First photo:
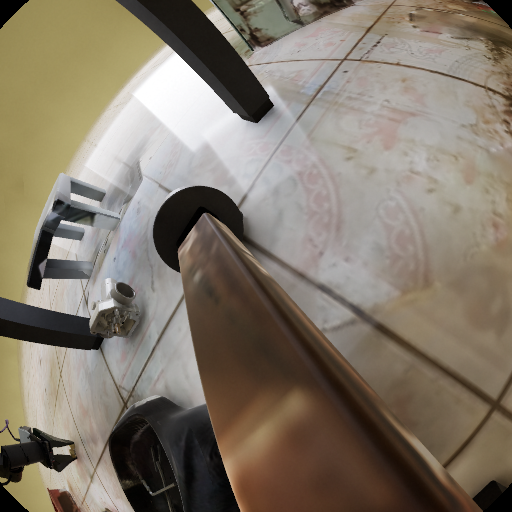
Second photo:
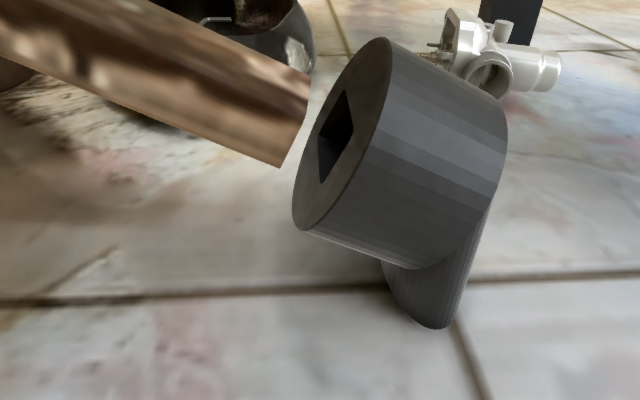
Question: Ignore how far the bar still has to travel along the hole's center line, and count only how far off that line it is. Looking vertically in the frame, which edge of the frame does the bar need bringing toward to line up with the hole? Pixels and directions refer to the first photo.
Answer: The top edge
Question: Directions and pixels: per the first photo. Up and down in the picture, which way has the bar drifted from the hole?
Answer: Down
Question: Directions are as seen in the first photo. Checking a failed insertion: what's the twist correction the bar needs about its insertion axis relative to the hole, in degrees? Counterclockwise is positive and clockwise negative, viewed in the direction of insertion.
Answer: 2.1°
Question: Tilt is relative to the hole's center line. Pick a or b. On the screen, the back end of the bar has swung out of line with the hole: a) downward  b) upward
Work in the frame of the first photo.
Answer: a
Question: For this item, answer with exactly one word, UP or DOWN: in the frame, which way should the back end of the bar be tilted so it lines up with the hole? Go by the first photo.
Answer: UP
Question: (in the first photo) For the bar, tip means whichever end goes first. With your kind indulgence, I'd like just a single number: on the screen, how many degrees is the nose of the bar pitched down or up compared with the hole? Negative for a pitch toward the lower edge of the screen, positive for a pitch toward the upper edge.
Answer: +3.7°
